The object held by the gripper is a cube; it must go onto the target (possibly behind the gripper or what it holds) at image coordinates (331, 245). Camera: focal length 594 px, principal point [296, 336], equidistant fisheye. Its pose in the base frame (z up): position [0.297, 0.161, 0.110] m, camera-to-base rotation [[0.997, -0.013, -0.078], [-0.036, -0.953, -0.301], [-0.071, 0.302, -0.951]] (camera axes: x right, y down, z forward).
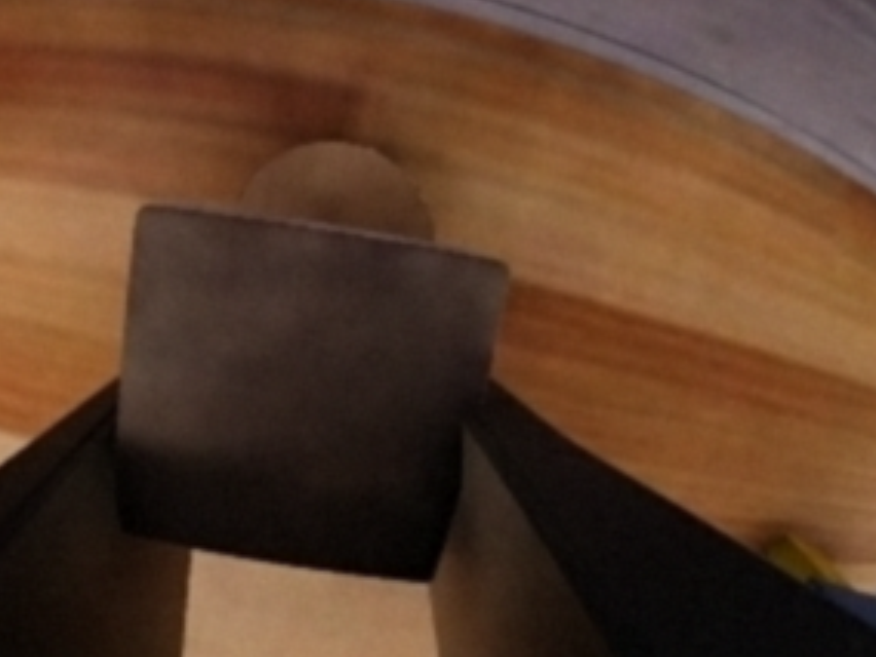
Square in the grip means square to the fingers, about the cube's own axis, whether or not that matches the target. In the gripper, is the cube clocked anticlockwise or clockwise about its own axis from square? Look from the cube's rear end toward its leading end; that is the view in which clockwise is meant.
Clockwise

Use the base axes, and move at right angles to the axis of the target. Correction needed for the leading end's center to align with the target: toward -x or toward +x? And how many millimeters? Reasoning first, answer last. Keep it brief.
Move to the right ≈ 2.4 mm, along [1.00, -0.04, 0.00]
Move toward the bottom of the picture ≈ -7.9 mm, along [-0.04, -1.00, 0.00]
x: 2.4 × 1.0 + -7.9 × -0.04 = 2.7 mm
Final answer: +x, 2.7 mm

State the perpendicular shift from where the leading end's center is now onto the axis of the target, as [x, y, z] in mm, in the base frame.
[2.7, 7.8, 0.0]

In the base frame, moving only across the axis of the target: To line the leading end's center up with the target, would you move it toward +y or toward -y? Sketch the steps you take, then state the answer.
Move to the right ≈ 2.4 mm, along [1.00, -0.04, 0.00]
Move toward the bottom of the picture ≈ -7.9 mm, along [-0.04, -1.00, 0.00]
y: 2.4 × -0.04 + -7.9 × -1.0 = 7.8 mm
Final answer: +y

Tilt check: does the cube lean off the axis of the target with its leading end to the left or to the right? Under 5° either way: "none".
none

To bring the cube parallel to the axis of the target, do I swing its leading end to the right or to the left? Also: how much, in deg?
Right, 1°

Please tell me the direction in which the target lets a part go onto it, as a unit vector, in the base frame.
[0.00, 0.00, -1.00]

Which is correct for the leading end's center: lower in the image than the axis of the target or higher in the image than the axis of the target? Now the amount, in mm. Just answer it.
Lower, 7.9 mm

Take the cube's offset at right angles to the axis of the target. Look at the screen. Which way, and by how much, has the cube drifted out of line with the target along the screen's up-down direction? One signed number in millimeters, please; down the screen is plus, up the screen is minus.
+7.9 mm

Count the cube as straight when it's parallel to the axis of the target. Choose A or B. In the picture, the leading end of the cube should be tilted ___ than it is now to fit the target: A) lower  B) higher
B

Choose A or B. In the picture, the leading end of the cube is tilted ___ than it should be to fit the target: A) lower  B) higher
A
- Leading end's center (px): [302, 368]
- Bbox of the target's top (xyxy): [228, 140, 435, 344]
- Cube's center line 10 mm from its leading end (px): [297, 402]
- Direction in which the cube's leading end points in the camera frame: [0.05, -0.23, 0.97]
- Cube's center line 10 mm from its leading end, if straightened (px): [294, 411]
